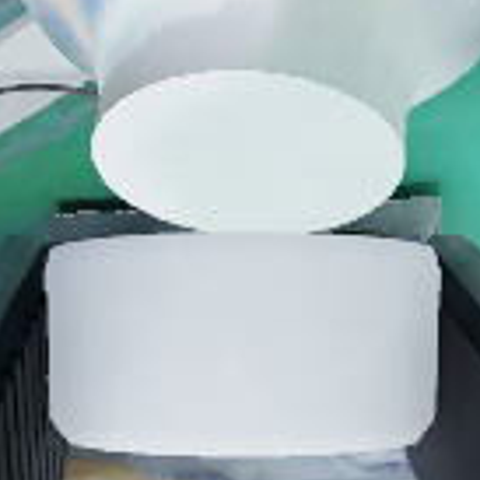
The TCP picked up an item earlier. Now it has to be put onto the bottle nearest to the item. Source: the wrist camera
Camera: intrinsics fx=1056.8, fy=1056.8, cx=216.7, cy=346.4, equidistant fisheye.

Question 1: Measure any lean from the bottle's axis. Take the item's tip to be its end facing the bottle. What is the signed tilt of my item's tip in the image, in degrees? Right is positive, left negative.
-3.6°
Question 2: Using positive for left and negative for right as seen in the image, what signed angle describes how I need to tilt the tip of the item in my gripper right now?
-3.6°
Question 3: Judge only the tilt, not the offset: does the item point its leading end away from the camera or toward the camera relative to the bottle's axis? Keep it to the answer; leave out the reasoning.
Toward
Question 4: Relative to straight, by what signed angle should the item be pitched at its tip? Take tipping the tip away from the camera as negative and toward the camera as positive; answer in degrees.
-21.7°
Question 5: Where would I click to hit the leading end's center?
(242, 252)
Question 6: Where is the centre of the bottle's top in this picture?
(247, 163)
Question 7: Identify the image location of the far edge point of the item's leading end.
(237, 267)
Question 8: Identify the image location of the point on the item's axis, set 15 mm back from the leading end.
(242, 416)
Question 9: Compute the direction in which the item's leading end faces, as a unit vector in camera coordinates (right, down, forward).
[0.00, -1.00, 0.00]
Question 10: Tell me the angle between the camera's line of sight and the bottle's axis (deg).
58.5°
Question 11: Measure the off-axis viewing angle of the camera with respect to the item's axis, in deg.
85.0°
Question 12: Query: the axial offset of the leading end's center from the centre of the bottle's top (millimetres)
9.7 mm
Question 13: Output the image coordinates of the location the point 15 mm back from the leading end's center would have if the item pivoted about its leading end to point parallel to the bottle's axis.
(232, 408)
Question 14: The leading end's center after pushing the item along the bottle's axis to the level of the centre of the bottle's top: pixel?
(247, 162)
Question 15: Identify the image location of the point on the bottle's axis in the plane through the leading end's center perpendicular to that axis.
(241, 253)
